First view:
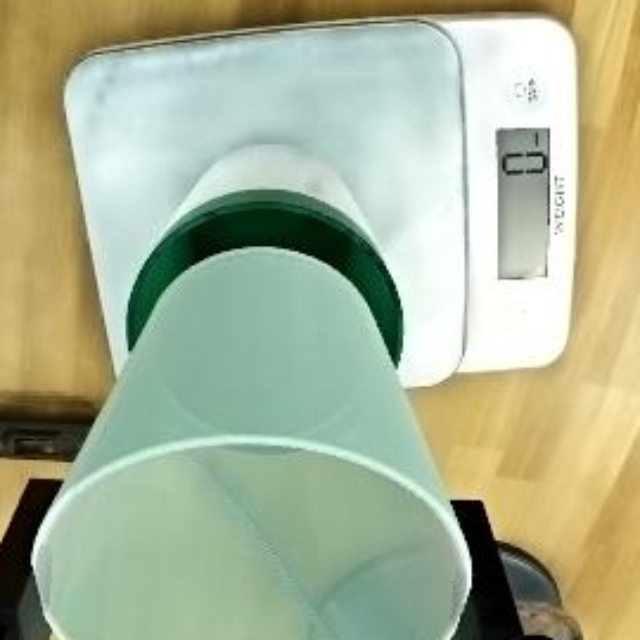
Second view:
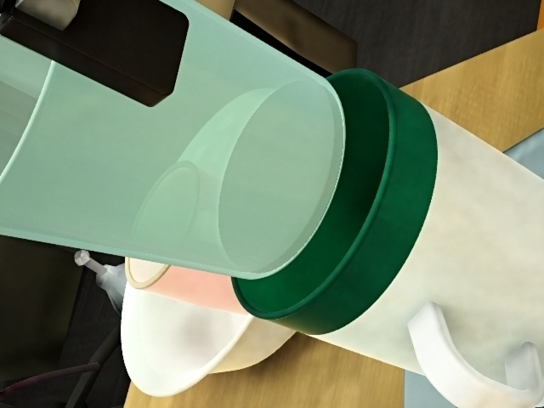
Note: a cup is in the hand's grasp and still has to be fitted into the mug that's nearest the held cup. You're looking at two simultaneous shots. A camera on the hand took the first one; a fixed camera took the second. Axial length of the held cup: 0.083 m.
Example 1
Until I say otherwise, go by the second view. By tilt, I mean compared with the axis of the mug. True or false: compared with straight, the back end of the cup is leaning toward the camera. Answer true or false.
true
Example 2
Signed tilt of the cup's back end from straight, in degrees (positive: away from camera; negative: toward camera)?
-4°
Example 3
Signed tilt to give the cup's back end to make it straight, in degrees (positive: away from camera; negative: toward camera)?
+4°
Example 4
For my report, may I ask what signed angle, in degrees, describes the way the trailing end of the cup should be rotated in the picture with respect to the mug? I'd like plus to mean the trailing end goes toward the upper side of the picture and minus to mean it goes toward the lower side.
+5°
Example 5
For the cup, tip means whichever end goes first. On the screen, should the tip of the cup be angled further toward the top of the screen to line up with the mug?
No
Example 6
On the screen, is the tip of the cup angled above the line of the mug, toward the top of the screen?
Yes
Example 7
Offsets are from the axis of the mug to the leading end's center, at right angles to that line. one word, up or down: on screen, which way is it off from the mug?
up
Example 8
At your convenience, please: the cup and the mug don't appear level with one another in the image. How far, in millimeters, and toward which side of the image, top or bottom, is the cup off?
Toward the top, 0.7 mm
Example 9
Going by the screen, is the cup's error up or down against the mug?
The error is up on the screen.
